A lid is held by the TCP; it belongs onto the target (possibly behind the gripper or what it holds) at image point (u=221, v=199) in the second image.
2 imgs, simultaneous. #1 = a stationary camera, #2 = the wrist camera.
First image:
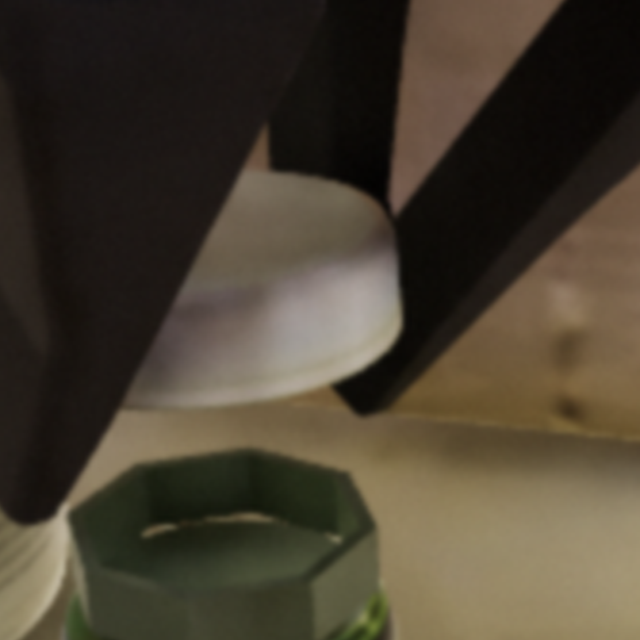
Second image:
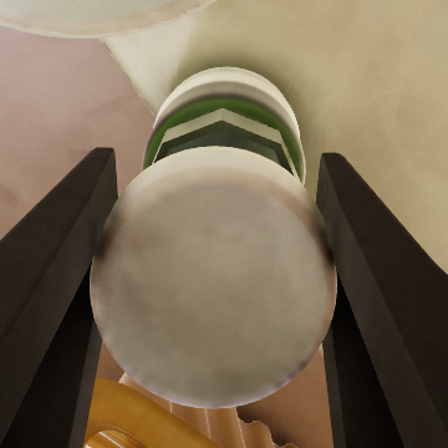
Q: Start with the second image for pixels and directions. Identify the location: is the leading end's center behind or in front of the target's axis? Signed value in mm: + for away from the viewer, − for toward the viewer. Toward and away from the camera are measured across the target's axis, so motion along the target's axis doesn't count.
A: +0.4
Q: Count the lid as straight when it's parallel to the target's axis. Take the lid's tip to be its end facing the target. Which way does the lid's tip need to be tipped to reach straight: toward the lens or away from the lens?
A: Toward the lens, by 4°.
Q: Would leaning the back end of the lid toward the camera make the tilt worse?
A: Yes
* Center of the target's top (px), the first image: [220, 520]
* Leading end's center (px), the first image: [205, 336]
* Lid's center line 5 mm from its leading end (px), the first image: [200, 278]
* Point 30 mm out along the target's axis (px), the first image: [194, 190]
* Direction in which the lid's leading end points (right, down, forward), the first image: [0.06, 0.85, 0.53]
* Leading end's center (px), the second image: [215, 259]
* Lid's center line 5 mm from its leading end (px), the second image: [214, 277]
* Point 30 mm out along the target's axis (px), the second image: [212, 311]
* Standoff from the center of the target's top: 17.5 mm
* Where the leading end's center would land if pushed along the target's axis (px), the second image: [220, 201]
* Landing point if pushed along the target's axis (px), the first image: [220, 522]
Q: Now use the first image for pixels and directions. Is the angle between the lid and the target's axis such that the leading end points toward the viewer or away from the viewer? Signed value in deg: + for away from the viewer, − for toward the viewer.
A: -4
